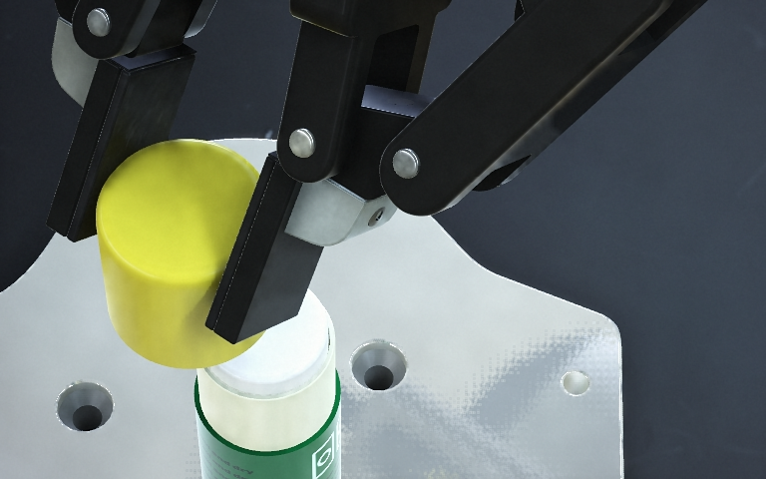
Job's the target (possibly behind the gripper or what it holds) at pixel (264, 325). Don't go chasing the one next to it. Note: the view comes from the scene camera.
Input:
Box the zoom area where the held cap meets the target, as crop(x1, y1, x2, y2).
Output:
crop(10, 99, 390, 479)
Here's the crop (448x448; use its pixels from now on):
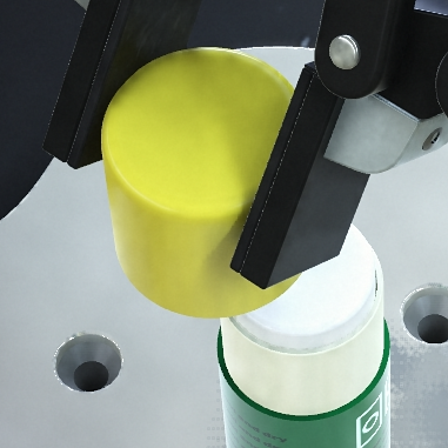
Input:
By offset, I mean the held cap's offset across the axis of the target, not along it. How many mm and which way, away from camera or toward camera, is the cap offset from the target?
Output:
4 mm toward the camera.
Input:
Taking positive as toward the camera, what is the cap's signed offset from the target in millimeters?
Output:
+4 mm
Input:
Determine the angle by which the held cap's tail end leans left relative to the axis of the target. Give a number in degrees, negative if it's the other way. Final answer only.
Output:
0
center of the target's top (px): (299, 267)
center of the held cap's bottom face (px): (215, 232)
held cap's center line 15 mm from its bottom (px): (209, 180)
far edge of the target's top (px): (294, 203)
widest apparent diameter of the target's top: 151 px
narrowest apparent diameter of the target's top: 128 px
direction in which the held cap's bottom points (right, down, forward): [-0.01, 0.55, 0.83]
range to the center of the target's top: 48.3 cm
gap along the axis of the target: 20 mm
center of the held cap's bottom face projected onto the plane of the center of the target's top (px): (221, 296)
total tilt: 1 deg
